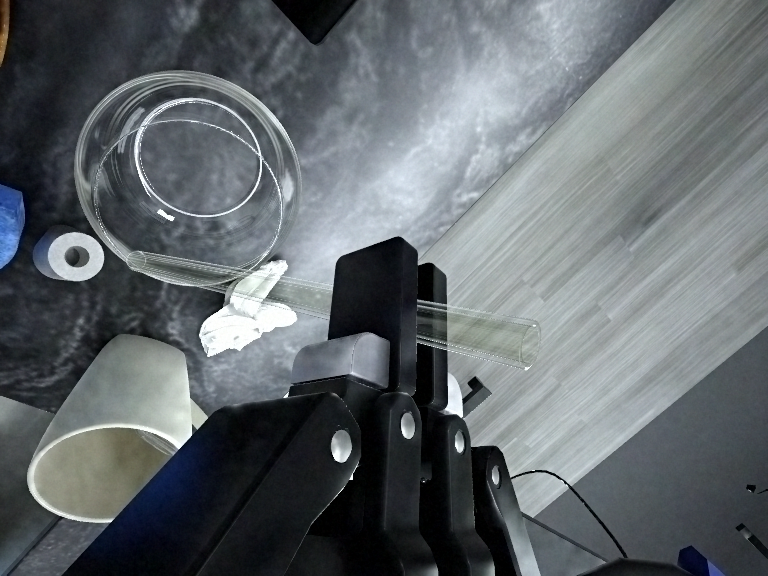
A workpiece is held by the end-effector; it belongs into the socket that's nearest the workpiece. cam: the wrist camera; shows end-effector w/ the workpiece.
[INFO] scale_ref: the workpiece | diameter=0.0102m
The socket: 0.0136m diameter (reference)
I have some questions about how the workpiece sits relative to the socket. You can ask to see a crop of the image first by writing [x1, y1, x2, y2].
[20, 150, 200, 330]
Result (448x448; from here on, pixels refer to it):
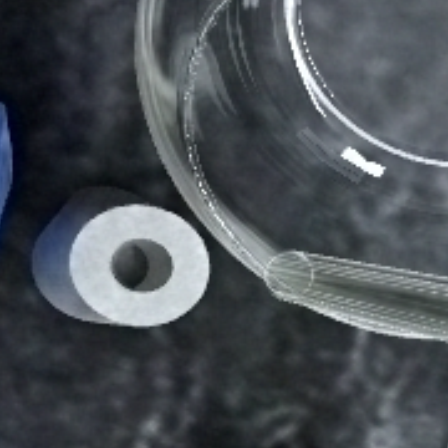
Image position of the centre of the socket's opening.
(142, 265)
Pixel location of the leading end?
(288, 275)
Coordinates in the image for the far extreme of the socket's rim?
(173, 266)
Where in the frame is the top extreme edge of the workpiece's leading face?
(289, 250)
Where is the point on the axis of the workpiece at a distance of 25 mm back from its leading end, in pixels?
(338, 286)
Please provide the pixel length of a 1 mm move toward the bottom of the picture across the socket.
4.0
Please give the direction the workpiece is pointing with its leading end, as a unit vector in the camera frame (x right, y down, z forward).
[-0.74, -0.12, 0.66]
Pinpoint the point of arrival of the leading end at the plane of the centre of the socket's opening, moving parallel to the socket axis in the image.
(144, 271)
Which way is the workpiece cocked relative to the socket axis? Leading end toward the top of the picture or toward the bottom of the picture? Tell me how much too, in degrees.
up, 4°
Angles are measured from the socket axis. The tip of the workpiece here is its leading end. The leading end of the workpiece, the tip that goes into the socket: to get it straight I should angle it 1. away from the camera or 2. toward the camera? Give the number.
2
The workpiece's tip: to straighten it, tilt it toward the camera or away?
Toward, by 3°.
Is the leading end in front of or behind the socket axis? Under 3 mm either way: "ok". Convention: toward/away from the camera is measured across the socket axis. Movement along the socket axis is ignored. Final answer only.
ok
